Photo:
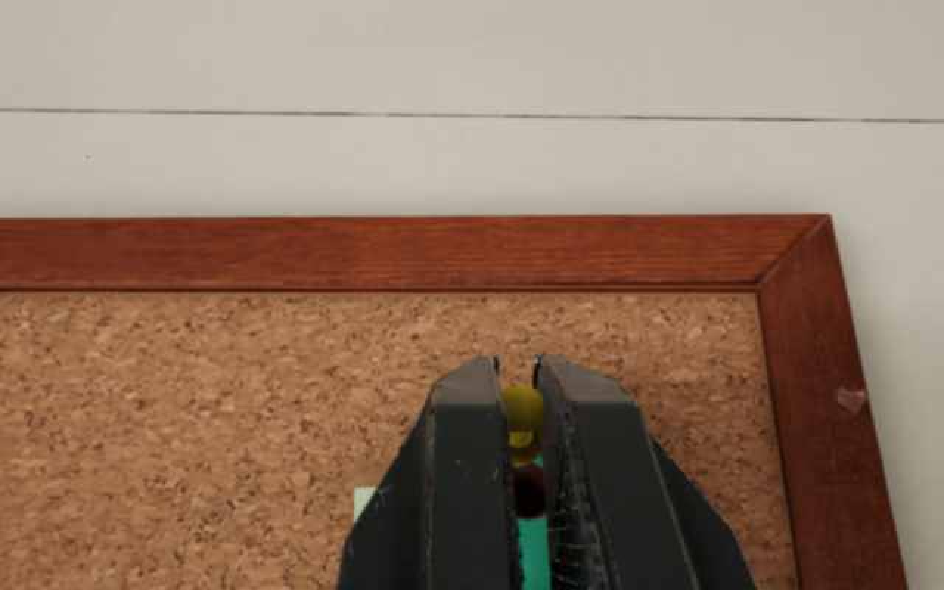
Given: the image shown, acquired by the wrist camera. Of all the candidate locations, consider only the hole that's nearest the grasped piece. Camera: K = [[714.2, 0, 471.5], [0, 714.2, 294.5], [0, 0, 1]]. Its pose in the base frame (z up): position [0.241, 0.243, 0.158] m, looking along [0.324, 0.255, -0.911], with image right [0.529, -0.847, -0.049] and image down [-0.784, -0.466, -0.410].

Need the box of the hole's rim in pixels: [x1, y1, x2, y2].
[501, 465, 552, 517]

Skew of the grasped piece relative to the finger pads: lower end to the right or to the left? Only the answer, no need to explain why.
Right

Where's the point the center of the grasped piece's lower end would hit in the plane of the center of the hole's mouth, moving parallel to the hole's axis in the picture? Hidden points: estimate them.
(517,473)

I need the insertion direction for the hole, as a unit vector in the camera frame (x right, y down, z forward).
[0.05, 0.41, 0.91]

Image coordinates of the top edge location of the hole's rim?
(526,465)

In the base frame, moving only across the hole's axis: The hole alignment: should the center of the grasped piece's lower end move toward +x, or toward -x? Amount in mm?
-x, 2 mm

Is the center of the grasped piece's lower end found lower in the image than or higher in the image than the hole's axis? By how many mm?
Higher, 3 mm

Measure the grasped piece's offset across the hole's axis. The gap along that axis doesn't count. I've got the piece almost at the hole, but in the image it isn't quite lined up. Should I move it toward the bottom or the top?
bottom

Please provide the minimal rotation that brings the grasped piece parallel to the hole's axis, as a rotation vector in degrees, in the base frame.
[5, -8, 0]

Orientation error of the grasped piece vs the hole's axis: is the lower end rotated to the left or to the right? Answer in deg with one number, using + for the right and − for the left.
-1

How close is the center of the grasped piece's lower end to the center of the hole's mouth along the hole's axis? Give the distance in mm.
Can't tell exactly from nearly end-on: roughly 0 to 11 mm. A look from the side would settle it.

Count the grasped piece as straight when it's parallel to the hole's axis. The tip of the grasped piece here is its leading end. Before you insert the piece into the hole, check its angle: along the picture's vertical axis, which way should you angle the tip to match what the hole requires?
Up

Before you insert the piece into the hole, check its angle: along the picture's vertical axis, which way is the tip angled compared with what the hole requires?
Down

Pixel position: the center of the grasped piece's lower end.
(517,467)

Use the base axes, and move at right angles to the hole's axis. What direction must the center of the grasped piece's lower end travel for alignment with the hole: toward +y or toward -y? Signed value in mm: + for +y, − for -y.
-3

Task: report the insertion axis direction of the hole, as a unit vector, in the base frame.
[0.00, 0.00, -1.00]

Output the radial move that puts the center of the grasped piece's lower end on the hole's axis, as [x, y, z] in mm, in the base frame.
[-1.7, -2.8, 0.0]

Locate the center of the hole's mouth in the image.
(526,490)
